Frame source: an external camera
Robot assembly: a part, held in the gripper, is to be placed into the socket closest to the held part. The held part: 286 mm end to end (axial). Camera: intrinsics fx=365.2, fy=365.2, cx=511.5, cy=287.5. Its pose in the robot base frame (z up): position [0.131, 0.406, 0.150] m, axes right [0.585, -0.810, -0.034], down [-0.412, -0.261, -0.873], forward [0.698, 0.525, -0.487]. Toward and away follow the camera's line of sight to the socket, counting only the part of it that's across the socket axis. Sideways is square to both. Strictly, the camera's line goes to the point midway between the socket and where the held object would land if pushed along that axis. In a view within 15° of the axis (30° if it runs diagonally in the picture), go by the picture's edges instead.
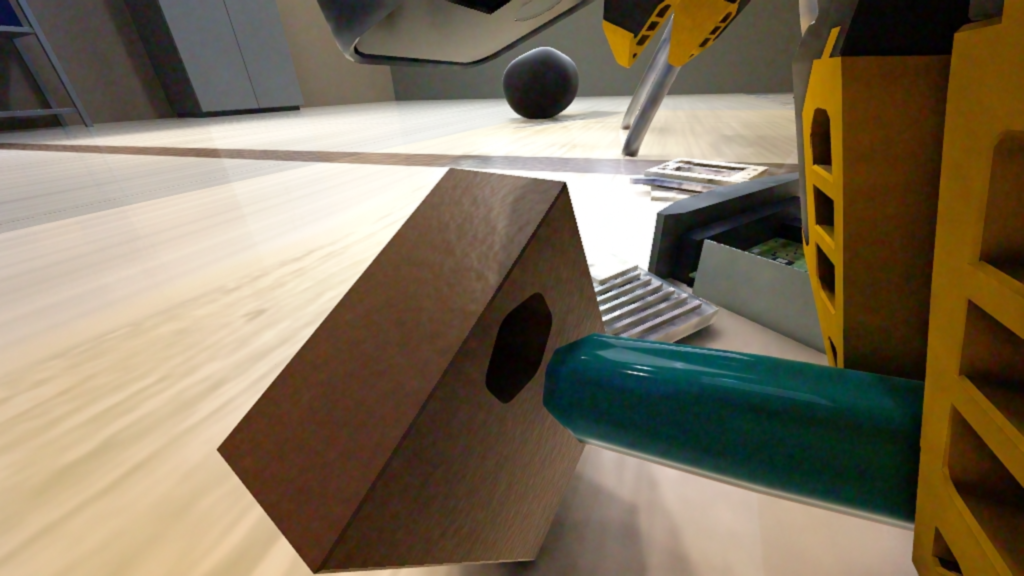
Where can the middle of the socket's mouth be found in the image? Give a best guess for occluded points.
(522, 348)
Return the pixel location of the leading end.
(548, 379)
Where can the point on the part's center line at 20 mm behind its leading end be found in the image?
(654, 401)
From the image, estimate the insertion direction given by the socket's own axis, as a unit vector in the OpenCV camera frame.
[-0.81, -0.26, 0.52]
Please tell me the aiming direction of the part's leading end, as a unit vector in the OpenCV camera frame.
[-0.91, -0.10, 0.40]
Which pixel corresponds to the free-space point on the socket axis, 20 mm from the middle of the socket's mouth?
(609, 385)
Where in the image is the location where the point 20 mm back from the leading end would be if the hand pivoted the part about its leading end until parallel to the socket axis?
(648, 424)
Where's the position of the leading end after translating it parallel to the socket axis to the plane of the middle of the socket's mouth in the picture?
(512, 362)
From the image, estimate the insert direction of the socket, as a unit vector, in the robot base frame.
[0.00, 1.00, 0.00]
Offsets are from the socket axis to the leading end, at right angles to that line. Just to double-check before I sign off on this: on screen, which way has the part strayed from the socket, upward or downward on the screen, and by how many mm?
Downward, 3.7 mm
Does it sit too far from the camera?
No.
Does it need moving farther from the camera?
Yes.
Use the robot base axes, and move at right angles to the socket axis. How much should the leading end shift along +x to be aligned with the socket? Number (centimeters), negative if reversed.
0.38
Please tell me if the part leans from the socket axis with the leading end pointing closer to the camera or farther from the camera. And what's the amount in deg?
5° closer
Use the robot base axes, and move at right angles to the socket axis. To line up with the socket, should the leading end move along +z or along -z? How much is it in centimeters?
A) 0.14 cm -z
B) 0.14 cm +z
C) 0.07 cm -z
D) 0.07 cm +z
B
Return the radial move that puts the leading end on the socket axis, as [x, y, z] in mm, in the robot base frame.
[3.8, 0.0, 1.4]
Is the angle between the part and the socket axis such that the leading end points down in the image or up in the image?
Down
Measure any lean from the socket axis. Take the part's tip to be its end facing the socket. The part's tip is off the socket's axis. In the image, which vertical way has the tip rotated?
Down
